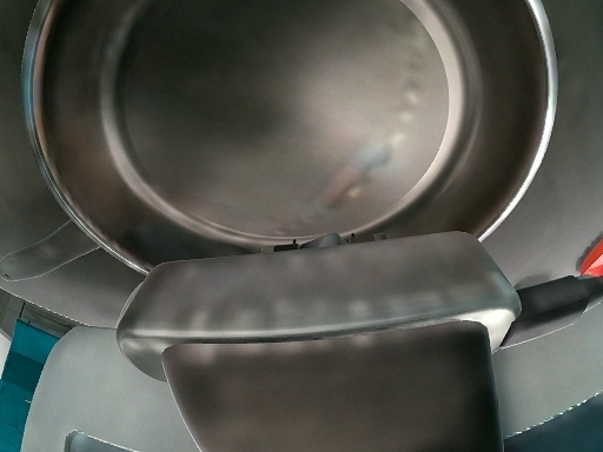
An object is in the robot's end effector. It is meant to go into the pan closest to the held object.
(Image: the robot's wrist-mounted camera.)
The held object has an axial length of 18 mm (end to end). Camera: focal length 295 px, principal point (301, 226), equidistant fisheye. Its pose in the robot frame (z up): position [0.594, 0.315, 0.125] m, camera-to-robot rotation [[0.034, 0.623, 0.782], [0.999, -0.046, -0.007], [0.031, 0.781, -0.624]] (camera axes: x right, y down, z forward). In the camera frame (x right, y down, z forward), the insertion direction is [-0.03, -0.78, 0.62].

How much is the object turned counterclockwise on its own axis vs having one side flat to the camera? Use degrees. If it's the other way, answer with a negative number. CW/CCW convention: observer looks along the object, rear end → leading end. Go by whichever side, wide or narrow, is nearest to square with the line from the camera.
25.5

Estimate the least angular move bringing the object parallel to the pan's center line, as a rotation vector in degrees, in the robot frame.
[0, 0, 0]
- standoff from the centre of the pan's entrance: 13.6 mm
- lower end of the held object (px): (326, 245)
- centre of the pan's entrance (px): (288, 191)
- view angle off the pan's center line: 44.6 deg
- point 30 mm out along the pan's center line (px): (288, 254)
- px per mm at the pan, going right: 2.5

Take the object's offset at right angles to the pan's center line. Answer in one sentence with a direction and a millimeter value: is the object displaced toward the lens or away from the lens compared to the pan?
It is displaced 19.8 mm away from the lens.

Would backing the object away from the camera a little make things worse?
Yes

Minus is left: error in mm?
14.1 mm

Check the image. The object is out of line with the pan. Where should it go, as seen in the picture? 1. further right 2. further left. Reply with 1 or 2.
2
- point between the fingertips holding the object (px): (325, 251)
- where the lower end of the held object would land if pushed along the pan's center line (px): (323, 220)

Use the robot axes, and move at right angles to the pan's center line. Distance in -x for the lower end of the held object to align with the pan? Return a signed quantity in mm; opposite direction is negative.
19.5
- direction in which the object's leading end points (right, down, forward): [-0.03, -0.78, 0.62]
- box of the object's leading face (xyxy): [297, 228, 353, 260]

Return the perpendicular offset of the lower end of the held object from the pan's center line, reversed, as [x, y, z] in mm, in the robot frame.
[-19.5, -14.5, 0.0]
